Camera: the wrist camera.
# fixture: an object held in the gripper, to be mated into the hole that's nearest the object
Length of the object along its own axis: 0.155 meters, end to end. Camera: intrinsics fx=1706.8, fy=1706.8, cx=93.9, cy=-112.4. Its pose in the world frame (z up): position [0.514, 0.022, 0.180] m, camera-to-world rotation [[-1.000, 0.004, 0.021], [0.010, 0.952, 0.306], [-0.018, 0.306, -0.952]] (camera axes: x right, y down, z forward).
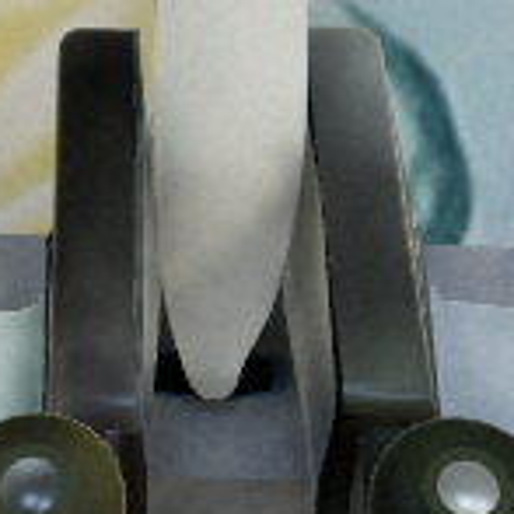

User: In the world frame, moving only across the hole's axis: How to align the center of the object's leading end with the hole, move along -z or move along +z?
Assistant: -z
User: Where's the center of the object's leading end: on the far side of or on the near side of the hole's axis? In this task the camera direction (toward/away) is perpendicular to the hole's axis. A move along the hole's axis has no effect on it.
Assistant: near side
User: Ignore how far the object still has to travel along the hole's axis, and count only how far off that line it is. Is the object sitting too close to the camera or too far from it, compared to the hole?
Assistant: Too close
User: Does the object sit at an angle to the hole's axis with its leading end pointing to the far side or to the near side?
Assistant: near side
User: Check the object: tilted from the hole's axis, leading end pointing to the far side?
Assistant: no
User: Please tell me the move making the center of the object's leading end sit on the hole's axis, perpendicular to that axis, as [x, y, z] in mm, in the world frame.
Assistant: [0.1, -0.9, -2.4]
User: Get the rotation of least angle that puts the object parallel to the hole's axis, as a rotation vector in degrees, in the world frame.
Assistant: [-5, 0, 1]
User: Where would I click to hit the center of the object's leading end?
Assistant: (212, 387)
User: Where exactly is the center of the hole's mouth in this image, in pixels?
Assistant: (208, 376)
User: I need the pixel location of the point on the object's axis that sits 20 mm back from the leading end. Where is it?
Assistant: (222, 218)
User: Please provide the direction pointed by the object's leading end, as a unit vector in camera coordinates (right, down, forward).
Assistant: [-0.01, 0.85, 0.53]
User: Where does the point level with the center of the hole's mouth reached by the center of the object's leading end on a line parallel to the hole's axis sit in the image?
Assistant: (211, 400)
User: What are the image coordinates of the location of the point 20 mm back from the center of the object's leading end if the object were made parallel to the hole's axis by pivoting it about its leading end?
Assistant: (218, 234)
